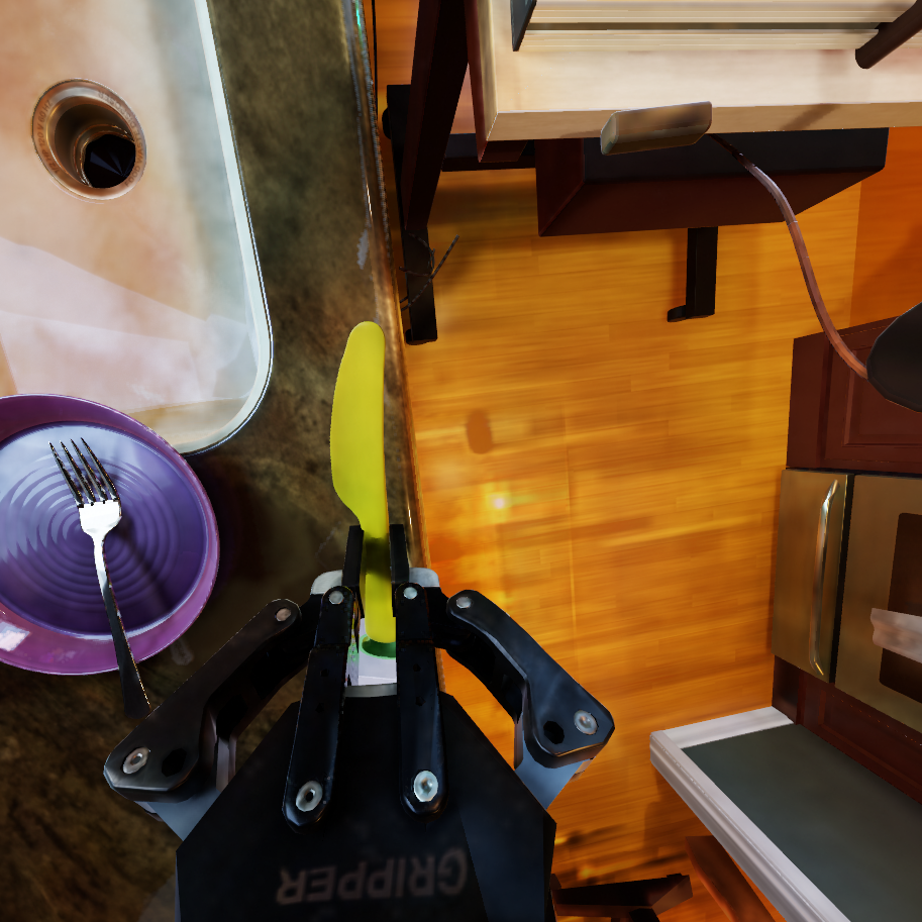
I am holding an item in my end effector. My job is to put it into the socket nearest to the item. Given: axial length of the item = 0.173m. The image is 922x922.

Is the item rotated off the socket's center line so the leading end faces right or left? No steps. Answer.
right

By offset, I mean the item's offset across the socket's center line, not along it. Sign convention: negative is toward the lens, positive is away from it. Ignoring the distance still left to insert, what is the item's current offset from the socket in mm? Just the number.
3

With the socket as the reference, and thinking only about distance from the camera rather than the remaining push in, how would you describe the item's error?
Further from the camera than the target

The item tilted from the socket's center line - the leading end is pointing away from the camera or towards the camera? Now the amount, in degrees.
1 degree towards

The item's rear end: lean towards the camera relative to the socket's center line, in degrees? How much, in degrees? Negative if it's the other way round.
-1

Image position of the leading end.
(385, 640)

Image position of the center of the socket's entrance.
(386, 645)

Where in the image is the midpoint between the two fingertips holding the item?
(377, 540)

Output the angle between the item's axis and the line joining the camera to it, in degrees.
34

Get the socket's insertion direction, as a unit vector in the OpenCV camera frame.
[-0.13, 0.81, 0.57]

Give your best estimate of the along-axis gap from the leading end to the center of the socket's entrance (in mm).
0

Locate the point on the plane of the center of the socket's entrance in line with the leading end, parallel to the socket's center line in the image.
(385, 640)

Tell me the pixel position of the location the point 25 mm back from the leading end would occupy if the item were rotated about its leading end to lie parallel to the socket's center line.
(389, 614)

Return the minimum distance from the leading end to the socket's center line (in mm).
3
